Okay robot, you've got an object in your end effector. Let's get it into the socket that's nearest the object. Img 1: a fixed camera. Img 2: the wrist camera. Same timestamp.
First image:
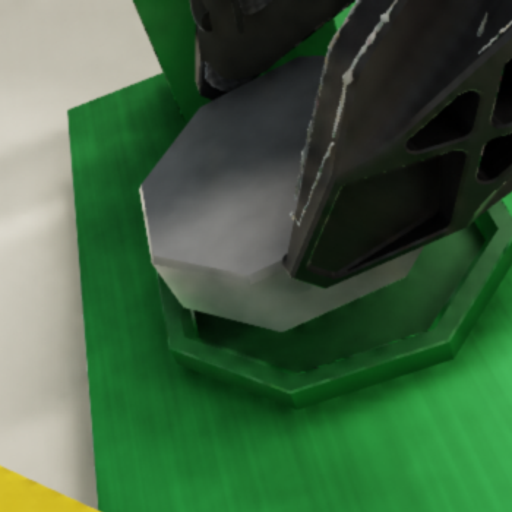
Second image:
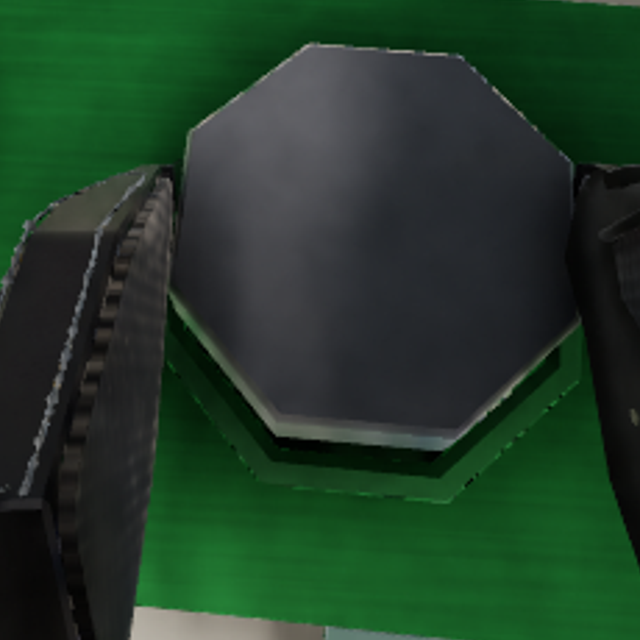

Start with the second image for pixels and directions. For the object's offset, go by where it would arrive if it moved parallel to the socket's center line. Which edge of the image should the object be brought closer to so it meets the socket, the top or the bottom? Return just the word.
bottom

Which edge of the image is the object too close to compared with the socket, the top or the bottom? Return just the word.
top

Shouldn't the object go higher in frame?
No

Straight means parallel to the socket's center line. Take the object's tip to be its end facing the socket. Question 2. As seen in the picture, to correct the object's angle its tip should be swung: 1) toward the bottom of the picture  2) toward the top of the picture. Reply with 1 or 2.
2

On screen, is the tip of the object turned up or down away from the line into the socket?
down

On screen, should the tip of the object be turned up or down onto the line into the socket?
up
